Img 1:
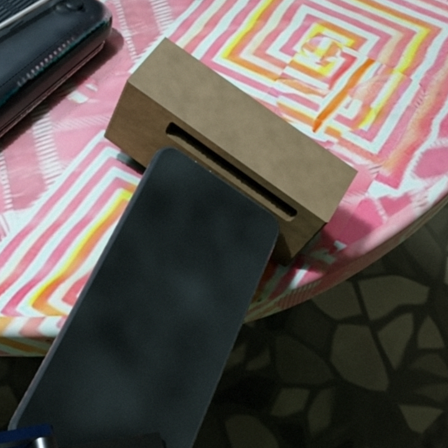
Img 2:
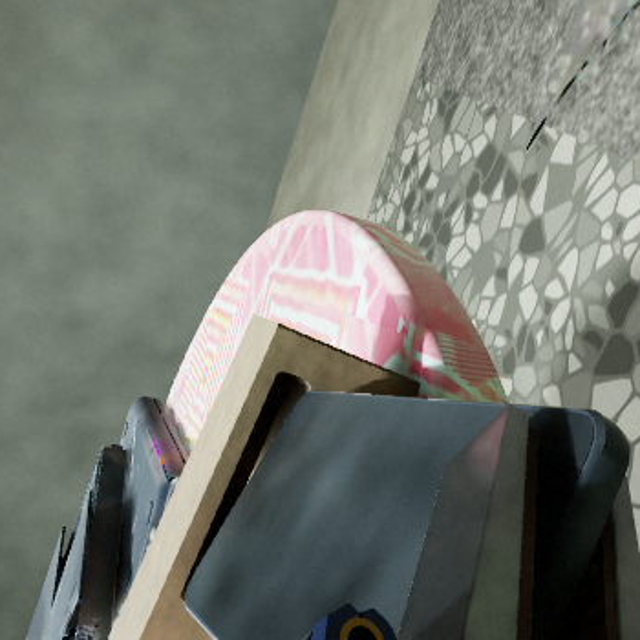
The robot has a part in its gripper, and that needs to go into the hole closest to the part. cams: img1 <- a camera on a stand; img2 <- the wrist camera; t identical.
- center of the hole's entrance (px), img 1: x=230, y=171
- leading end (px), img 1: x=222, y=182
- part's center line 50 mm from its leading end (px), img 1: x=184, y=263
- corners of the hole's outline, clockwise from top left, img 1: x=170, y=120, x=299, y=212, x=289, y=223, x=163, y=133
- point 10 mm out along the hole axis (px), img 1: x=220, y=185
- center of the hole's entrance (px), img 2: x=247, y=488
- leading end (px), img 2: x=253, y=494
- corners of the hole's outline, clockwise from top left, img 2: x=278, y=368, x=313, y=382, x=215, y=610, x=177, y=600
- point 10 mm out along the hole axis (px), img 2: x=254, y=496
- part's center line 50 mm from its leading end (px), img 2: x=305, y=518
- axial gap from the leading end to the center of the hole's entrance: 8.3 mm
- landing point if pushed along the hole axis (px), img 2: x=247, y=488
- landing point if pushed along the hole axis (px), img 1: x=230, y=171

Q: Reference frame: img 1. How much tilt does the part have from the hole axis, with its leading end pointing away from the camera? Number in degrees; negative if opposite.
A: 0.0

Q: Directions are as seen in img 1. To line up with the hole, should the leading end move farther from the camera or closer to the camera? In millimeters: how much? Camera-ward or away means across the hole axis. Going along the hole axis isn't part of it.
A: 0.0 mm

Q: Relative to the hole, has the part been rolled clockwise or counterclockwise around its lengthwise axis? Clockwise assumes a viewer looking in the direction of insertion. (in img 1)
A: clockwise

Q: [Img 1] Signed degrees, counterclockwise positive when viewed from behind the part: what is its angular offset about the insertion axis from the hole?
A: -10.7

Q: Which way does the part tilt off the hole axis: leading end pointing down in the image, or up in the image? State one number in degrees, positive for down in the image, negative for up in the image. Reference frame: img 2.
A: 7.8

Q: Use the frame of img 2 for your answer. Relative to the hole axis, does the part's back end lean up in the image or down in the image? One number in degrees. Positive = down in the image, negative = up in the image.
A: -7.8
